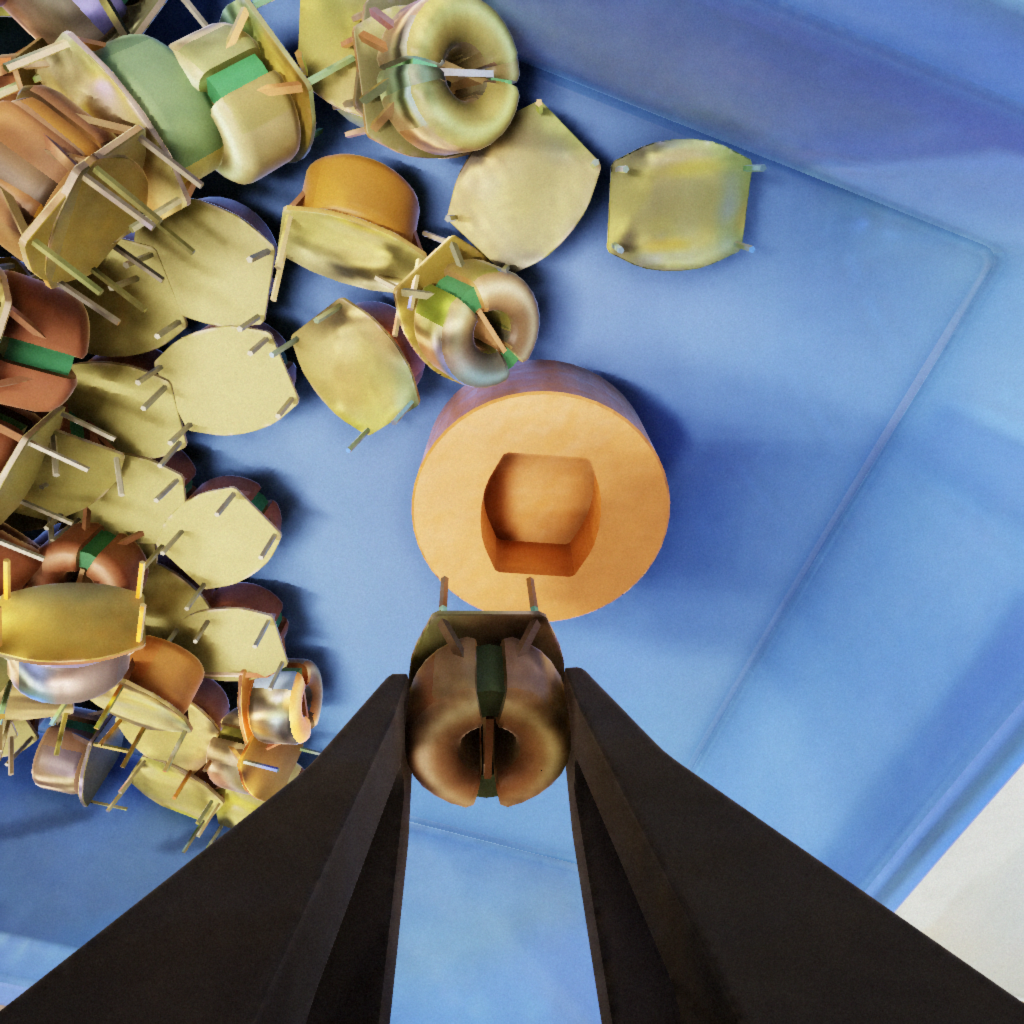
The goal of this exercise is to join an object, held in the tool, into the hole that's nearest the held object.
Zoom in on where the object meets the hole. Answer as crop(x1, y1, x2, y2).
crop(200, 390, 730, 920)
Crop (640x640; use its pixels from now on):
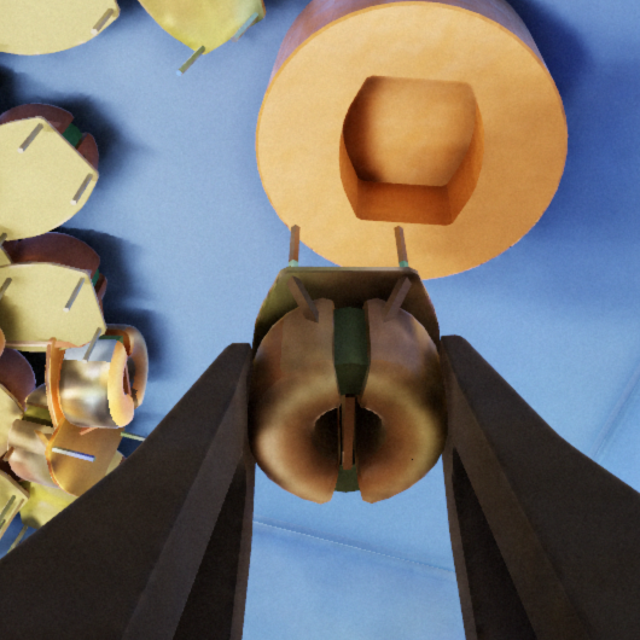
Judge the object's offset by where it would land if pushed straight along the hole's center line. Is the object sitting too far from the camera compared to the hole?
Yes
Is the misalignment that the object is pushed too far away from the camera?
Yes
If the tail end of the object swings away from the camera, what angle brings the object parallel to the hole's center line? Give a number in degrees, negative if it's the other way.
0
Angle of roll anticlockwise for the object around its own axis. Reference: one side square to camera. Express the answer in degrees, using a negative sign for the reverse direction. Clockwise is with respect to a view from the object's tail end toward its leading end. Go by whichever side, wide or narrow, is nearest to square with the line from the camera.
-3
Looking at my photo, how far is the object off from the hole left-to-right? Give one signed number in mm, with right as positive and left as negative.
-12 mm
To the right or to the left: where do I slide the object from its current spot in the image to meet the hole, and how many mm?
To the right, 12 mm
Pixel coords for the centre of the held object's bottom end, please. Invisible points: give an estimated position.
[344, 303]
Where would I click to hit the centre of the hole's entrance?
[411, 153]
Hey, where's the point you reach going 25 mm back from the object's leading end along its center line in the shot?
[348, 418]
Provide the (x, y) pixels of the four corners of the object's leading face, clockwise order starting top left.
[291, 224], [403, 225], [392, 374], [291, 375]
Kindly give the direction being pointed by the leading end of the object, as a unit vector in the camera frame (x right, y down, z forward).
[-0.05, -0.44, 0.90]
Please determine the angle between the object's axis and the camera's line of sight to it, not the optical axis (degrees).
37°
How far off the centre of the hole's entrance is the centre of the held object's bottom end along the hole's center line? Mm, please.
49 mm
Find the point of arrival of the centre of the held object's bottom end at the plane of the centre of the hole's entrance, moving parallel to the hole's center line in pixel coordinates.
[353, 161]
